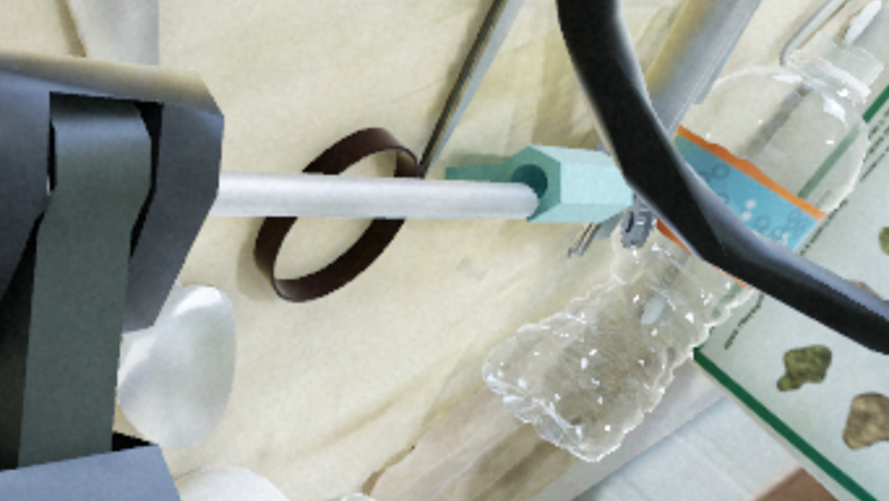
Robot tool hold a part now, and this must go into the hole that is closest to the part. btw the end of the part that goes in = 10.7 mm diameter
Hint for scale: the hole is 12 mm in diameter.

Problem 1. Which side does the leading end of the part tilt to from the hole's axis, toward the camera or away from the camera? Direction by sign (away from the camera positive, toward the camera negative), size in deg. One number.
-1
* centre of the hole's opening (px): (528, 183)
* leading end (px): (524, 201)
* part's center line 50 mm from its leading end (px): (430, 199)
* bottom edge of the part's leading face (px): (523, 217)
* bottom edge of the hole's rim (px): (527, 203)
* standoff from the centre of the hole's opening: 2 mm
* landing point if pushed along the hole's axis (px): (527, 201)
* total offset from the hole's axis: 6 mm
